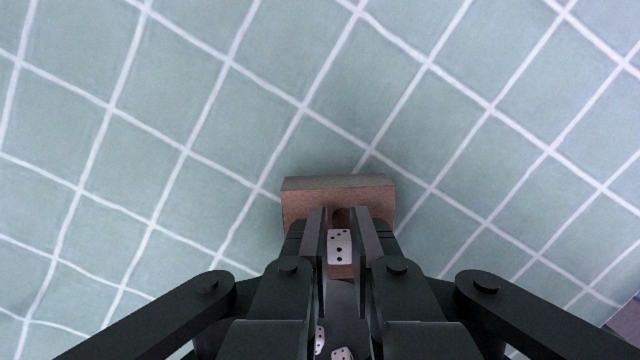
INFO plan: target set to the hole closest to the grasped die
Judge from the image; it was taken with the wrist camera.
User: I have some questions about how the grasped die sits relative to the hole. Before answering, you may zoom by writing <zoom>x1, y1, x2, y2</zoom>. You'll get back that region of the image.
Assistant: <zoom>280, 190, 380, 290</zoom>
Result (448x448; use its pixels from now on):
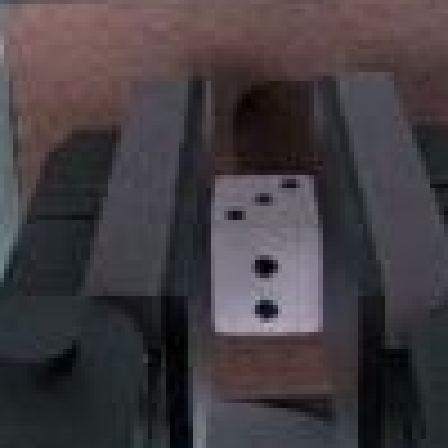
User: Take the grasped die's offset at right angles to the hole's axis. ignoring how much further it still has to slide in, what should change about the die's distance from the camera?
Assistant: make it closer
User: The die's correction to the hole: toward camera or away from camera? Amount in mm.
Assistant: Toward camera, 2 mm.
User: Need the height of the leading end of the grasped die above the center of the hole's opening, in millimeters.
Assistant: 6 mm
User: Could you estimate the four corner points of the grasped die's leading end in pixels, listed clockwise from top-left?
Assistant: (205, 170), (320, 168), (321, 267), (210, 269)
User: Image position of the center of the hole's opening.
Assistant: (320, 157)
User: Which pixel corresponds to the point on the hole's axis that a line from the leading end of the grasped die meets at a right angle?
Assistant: (328, 184)
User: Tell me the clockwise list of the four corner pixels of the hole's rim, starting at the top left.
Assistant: (233, 83), (405, 75), (402, 228), (237, 236)
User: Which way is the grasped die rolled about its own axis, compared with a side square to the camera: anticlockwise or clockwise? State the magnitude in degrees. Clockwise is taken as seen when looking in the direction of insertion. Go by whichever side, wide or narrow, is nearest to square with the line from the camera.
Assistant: 0°
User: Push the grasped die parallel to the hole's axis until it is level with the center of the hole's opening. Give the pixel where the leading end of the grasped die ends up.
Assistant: (258, 191)
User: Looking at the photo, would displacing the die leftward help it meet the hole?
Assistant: No
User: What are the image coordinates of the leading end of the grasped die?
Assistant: (264, 219)
